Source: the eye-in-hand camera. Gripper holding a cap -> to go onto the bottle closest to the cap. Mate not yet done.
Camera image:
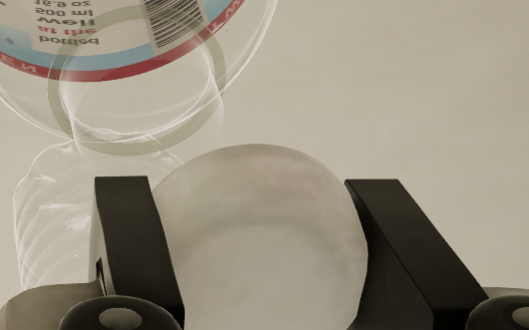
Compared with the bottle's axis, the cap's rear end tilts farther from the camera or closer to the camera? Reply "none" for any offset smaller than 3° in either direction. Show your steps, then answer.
Leading end at (244, 233)
10 mm back along its center line: (257, 283)
If it were straight, that would be at (263, 287)
The difference has a component of 4.8 px closer to the camera
At about 5.84 px/mm, that's 4.8 / 5.84 = 0.8 mm
Its rear end leans asin(0.8 / 10) = 5° that way, so its leading end points farther from the camera
Answer: Closer
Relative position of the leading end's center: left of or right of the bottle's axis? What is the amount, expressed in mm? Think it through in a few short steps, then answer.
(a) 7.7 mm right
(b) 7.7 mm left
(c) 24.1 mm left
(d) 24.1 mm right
Leading end at (244, 233), bottle at (148, 123)
Gap along the axis ≈ 28.0 mm
Pushed straight on, it lands at (199, 107)
Its miss has a component of 53.0 px right
Scale that way ≈ 6.86 px/mm
Offset = 53.0 / 6.86 = 7.7 mm
Answer: a
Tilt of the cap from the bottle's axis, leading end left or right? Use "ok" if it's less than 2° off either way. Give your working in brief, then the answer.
Leading end at (244, 233)
10 mm back along its center line: (257, 283)
If it were straight, that would be at (263, 287)
The difference has a component of 4.4 px left
At about 8.27 px/mm, that's 4.4 / 8.27 = 0.5 mm
Its rear end leans asin(0.5 / 10) = 3° that way, so its leading end points right
Answer: Right
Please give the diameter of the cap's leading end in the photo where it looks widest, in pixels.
223 px
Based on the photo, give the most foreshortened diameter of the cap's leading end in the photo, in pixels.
173 px
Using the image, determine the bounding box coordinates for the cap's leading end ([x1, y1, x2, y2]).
[134, 141, 355, 317]
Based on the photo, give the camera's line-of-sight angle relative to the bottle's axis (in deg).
38°
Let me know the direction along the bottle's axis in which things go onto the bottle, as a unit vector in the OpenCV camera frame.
[-0.08, -0.56, 0.83]
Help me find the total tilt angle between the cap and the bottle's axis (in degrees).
6°
